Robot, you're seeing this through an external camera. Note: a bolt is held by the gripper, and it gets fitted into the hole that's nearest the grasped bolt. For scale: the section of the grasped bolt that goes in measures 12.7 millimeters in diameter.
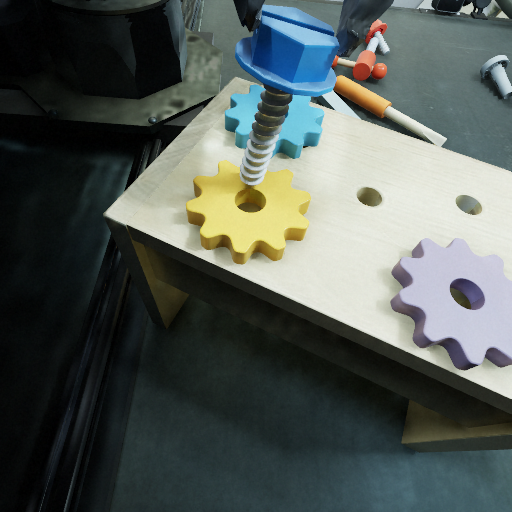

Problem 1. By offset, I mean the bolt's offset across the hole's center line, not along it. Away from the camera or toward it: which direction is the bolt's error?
Away from the camera.
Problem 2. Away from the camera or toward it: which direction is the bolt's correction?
Toward the camera.
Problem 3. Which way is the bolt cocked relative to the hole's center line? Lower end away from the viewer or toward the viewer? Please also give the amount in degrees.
Toward, 5°
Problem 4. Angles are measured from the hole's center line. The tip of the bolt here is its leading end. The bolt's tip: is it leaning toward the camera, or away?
toward
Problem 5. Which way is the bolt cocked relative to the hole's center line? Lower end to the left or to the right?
Left
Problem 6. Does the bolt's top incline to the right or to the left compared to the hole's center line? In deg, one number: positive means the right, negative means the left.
10
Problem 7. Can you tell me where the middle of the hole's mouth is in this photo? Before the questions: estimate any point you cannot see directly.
(250, 200)
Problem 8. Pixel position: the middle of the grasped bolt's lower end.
(250, 178)
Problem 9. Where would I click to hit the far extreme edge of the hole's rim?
(251, 188)
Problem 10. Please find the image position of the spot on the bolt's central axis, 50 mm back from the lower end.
(288, 58)
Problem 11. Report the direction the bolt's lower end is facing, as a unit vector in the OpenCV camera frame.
[-0.26, 0.58, 0.77]
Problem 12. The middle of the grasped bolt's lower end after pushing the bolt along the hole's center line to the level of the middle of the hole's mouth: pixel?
(249, 184)
